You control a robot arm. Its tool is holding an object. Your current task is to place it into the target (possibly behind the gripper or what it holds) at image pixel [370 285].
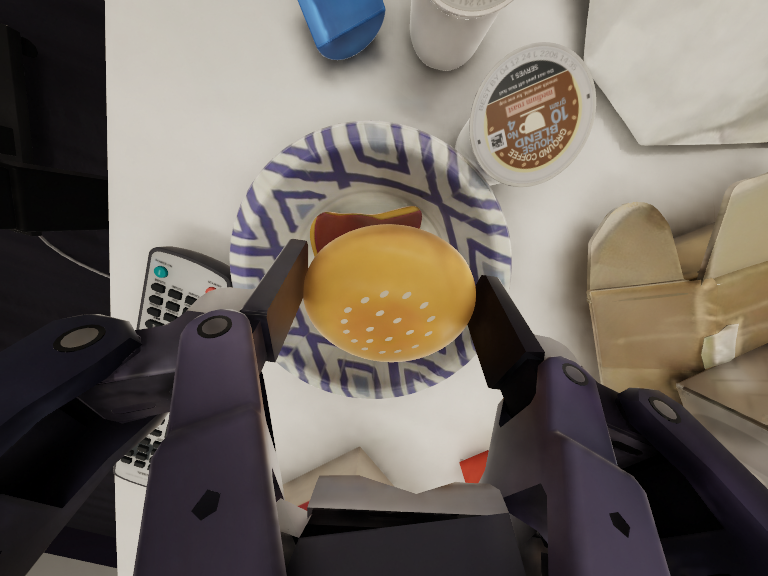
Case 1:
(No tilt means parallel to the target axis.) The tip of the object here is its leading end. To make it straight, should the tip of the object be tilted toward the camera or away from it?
The tip should be tilted 25° away from the camera.
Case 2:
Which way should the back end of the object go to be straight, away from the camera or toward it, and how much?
Toward the camera, 25 degrees.
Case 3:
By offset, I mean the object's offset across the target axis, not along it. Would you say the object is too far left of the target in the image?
No
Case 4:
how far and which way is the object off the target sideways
9.3 mm right
